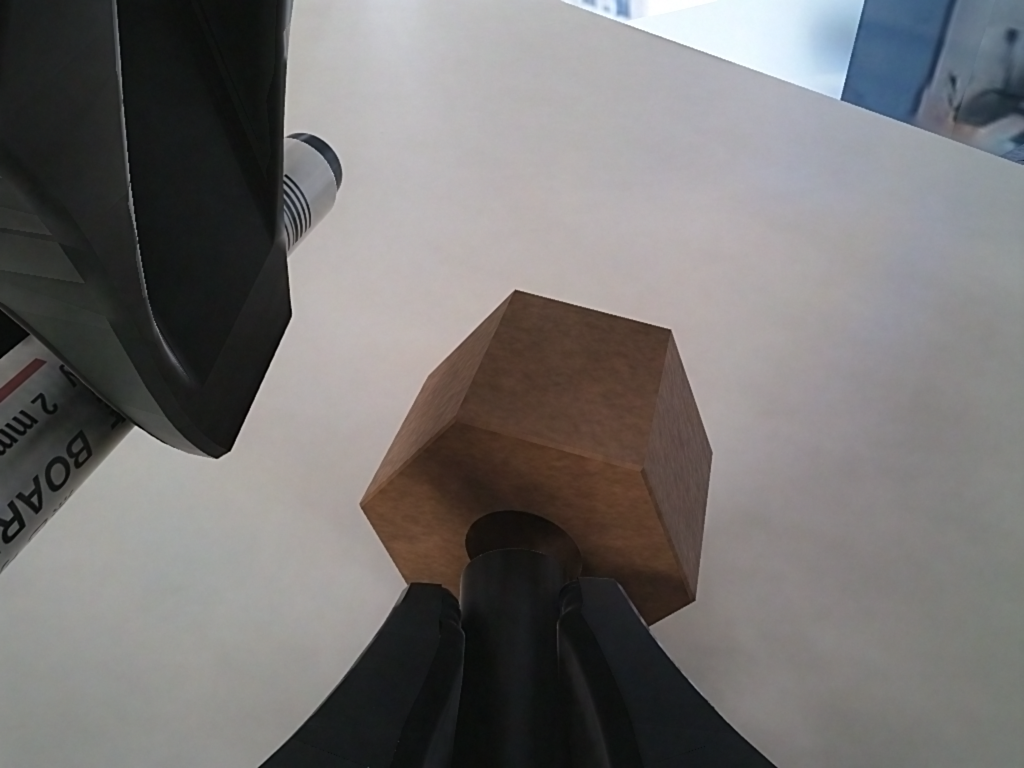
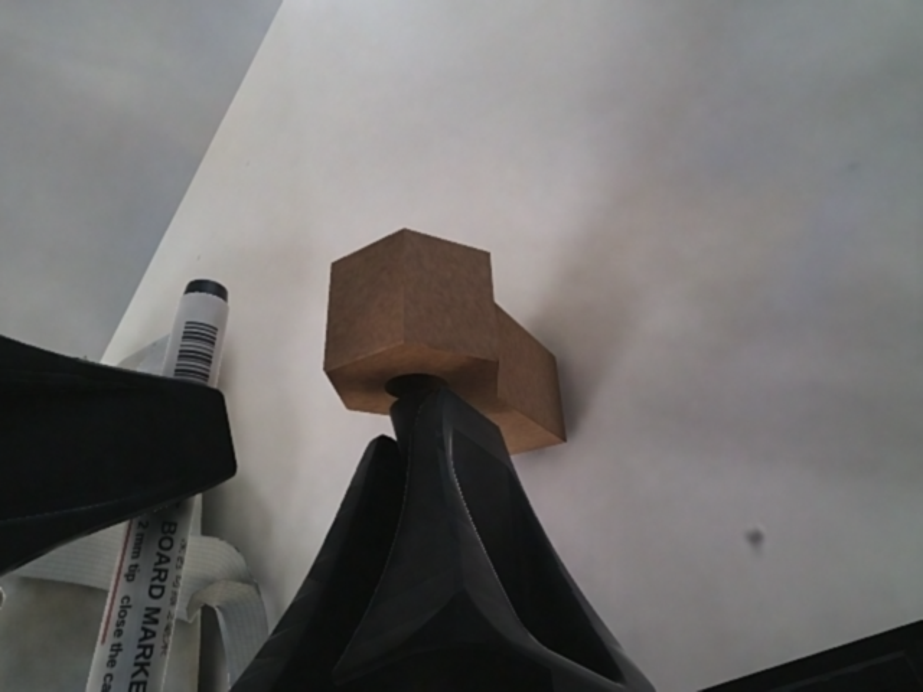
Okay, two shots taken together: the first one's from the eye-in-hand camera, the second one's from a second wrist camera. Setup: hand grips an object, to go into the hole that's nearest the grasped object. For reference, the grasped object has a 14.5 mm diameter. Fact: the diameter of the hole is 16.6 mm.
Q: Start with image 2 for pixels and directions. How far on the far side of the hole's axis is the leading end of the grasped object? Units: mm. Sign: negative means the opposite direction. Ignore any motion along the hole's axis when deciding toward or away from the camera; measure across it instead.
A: 0
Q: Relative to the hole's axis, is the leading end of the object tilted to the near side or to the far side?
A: Far side
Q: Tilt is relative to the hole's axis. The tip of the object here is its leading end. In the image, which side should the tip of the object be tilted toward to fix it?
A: Right
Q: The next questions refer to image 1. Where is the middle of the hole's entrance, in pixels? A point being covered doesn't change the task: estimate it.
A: (522, 554)
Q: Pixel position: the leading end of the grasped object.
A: (514, 578)
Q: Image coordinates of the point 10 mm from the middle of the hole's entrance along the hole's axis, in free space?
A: (505, 610)
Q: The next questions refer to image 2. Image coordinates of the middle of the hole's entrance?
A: (416, 387)
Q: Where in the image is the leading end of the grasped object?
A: (416, 403)
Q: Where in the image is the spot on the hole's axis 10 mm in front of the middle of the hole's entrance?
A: (417, 424)
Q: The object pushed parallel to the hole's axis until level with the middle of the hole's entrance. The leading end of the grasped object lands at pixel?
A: (416, 387)
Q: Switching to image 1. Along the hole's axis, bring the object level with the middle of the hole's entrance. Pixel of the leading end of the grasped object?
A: (522, 553)
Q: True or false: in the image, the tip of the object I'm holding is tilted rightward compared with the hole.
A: False
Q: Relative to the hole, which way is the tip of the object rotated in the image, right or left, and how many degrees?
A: Left, 14 degrees
